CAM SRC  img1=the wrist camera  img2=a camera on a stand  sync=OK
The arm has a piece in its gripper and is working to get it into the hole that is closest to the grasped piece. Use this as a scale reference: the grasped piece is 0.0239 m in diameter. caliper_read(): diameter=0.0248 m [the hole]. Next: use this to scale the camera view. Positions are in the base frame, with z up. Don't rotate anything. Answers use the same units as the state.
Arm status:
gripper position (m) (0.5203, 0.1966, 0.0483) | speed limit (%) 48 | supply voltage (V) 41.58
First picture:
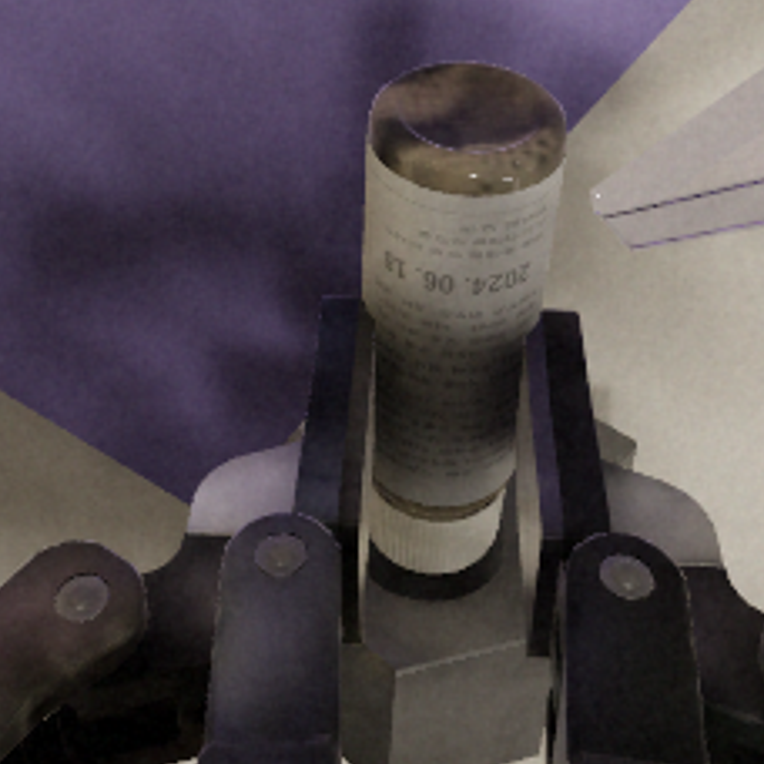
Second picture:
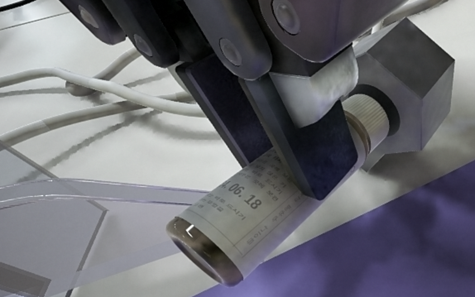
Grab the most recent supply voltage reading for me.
41.58 V
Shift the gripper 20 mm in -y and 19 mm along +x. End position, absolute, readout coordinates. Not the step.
(0.5393, 0.1766, 0.0483)
